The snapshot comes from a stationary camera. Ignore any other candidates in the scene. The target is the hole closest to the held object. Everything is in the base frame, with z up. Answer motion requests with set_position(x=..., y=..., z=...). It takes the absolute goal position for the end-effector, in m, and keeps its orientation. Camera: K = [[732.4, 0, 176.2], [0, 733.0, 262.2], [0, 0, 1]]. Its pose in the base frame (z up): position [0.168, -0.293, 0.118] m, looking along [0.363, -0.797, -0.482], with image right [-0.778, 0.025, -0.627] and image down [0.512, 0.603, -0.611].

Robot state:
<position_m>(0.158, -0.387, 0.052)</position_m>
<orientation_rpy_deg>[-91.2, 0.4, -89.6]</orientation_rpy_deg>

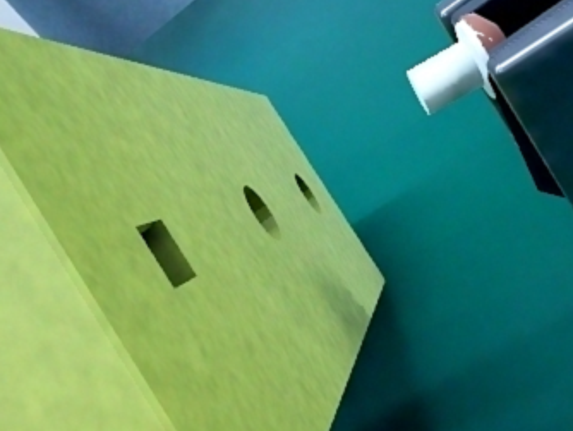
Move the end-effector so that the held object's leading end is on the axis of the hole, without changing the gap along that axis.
set_position(x=0.158, y=-0.388, z=0.049)
